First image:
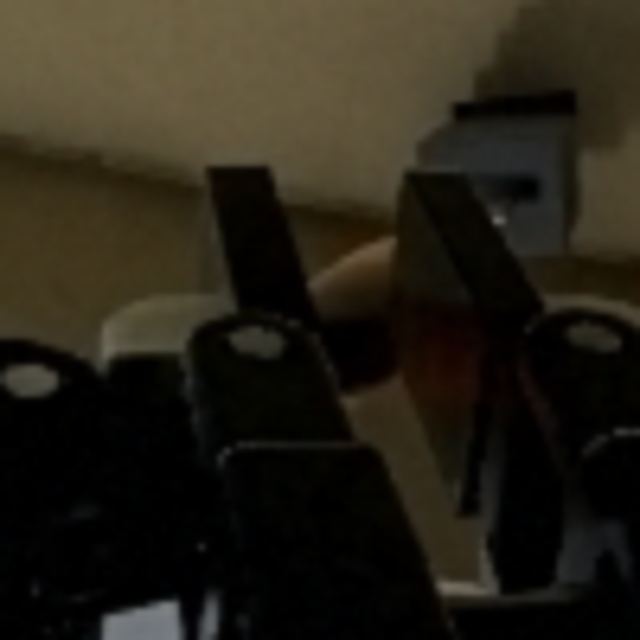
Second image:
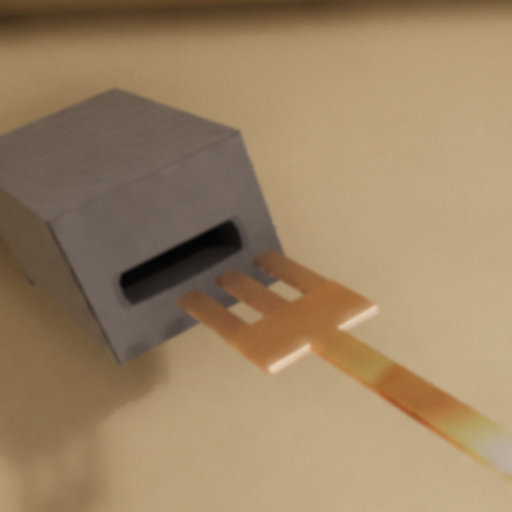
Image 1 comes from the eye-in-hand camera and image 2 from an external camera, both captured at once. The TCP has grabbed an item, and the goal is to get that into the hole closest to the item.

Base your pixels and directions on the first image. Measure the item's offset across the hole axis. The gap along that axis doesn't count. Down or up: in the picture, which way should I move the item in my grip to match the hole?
up
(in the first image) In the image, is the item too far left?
Yes
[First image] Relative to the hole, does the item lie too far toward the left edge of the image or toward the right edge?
It lies too far toward the left edge.
